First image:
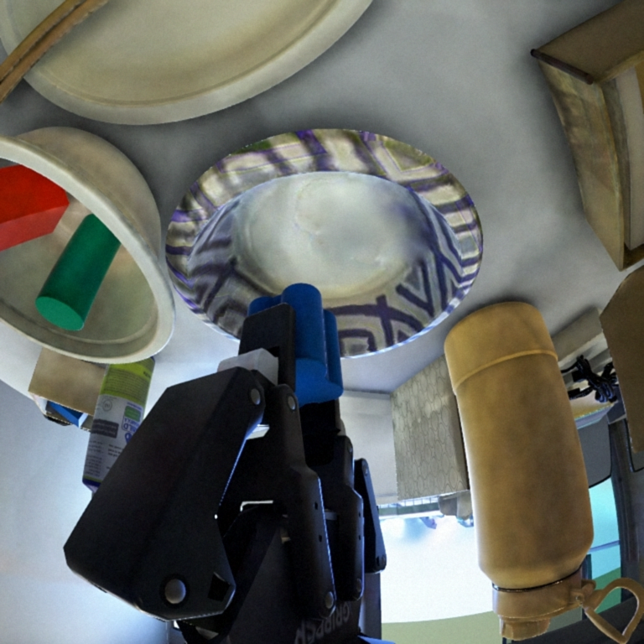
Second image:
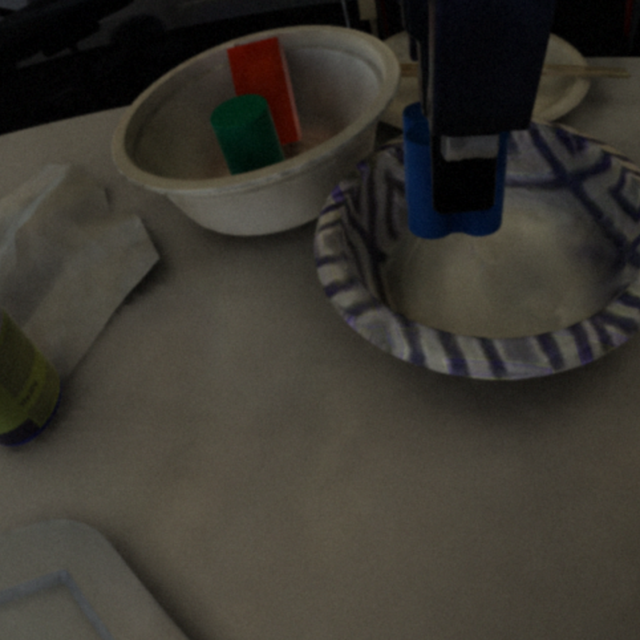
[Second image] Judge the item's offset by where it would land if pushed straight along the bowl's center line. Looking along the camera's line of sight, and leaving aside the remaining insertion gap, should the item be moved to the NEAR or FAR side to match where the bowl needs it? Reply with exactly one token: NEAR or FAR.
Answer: FAR
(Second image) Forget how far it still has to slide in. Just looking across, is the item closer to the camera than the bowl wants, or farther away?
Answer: closer
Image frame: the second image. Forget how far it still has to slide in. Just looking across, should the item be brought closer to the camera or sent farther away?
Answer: farther away
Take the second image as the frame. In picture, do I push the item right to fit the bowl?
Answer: Yes
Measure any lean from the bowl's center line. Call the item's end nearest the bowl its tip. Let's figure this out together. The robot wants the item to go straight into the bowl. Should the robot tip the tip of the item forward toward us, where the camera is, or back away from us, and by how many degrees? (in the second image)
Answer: Back away from us, 7 degrees.
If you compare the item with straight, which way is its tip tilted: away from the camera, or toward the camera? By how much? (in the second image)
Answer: Toward the camera, 7 degrees
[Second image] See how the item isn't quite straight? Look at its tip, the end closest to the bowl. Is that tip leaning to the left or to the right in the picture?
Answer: Left
